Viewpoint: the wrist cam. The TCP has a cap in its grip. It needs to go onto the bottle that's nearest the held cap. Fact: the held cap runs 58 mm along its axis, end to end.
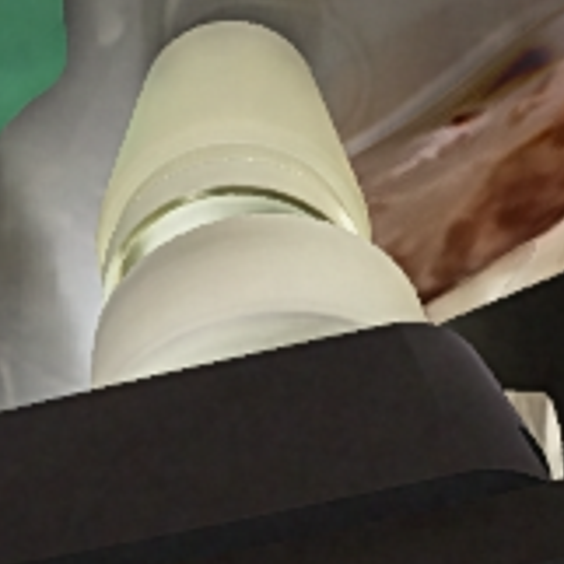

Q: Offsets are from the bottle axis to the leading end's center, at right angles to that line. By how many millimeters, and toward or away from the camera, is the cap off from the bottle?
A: 2.3 mm toward the camera.
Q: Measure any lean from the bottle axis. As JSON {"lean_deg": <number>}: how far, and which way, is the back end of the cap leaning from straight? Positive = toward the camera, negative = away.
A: {"lean_deg": -7}
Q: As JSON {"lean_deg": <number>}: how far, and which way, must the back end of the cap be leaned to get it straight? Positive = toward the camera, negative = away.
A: {"lean_deg": 7}
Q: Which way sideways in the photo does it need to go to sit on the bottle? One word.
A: left
